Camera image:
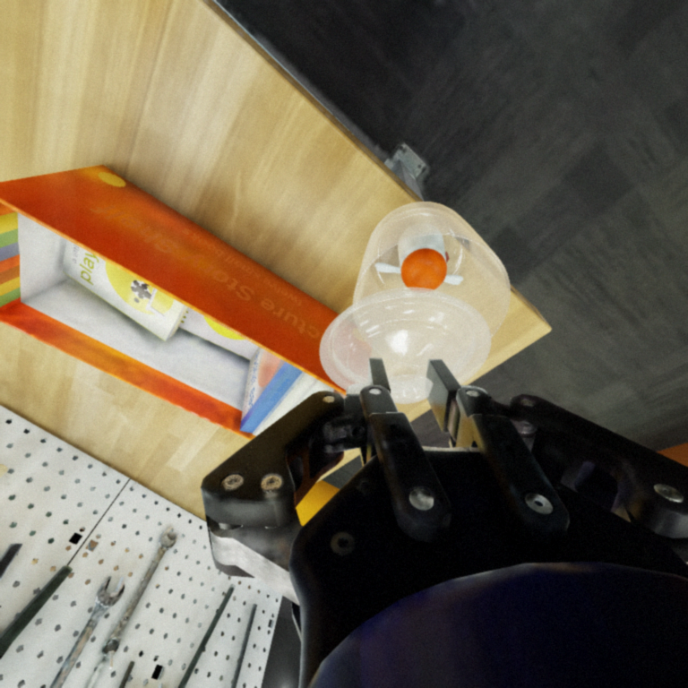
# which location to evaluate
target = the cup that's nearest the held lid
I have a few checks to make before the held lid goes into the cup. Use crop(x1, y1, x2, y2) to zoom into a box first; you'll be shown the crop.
crop(220, 40, 620, 440)
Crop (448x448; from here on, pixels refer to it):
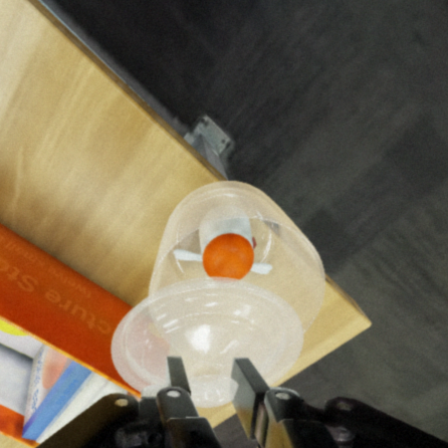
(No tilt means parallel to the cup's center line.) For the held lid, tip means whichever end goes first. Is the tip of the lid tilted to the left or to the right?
The tip is tilted to the left.
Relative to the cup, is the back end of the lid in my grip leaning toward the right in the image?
Yes
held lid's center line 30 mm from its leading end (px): (208, 387)
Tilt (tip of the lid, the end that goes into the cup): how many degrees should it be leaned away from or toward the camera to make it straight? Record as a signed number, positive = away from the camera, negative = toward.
13°
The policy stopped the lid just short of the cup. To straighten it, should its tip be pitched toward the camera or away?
Its tip should be pitched away from the camera.
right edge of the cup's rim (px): (322, 288)
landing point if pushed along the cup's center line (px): (201, 324)
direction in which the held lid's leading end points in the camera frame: [0.03, -0.75, 0.66]
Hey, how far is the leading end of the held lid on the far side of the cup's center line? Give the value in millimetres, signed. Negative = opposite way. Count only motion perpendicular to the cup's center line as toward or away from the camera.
+12.0
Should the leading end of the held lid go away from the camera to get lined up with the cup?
no
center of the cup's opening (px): (232, 301)
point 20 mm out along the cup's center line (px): (237, 322)
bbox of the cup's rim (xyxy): [152, 218, 322, 364]
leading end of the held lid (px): (202, 339)
